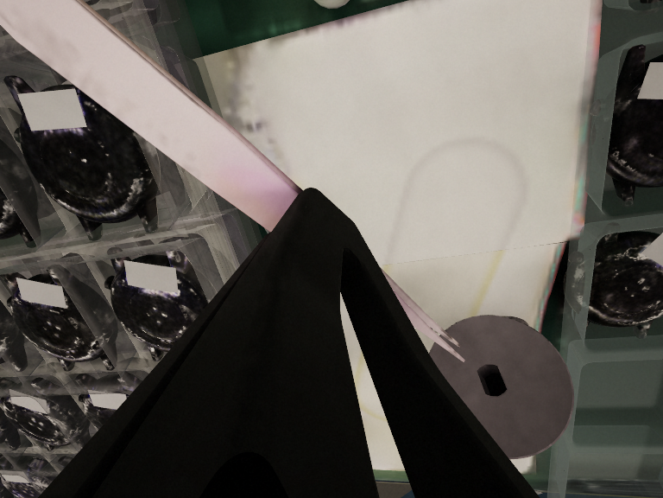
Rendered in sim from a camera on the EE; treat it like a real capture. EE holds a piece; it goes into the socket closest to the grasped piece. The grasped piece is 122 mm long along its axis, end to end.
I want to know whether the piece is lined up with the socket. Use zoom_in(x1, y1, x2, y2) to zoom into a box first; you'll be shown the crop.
zoom_in(420, 310, 530, 420)
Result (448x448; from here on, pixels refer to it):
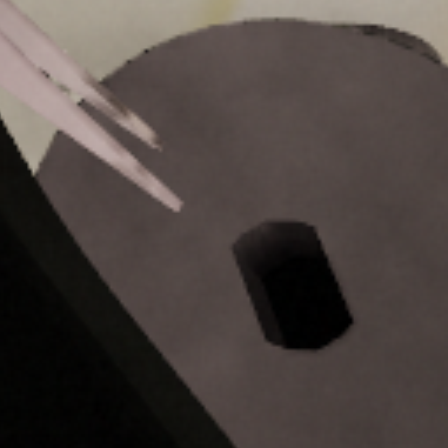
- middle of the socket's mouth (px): (290, 284)
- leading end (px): (167, 174)
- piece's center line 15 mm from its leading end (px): (63, 91)
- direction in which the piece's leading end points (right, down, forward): [0.68, 0.54, 0.50]
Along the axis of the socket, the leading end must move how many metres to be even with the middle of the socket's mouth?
Unclear when looking along the axis: roughly 0.0060 to 0.0200 m. A look from the side would help.
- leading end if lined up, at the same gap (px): (262, 250)
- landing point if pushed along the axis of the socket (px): (204, 214)
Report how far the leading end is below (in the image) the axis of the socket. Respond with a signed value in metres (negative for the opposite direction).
-0.0060
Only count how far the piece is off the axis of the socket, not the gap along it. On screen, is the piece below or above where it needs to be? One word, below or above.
above
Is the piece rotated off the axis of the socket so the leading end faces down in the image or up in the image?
down
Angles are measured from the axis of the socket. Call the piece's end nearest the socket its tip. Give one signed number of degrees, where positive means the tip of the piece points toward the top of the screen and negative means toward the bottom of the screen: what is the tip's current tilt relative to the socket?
-13
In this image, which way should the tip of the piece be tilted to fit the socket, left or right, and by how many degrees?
Left, 15 degrees
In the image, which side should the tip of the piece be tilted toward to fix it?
Left
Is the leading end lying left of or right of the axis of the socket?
left
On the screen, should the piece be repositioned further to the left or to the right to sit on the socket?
It should be repositioned further to the right.
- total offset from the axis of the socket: 0.0081 m
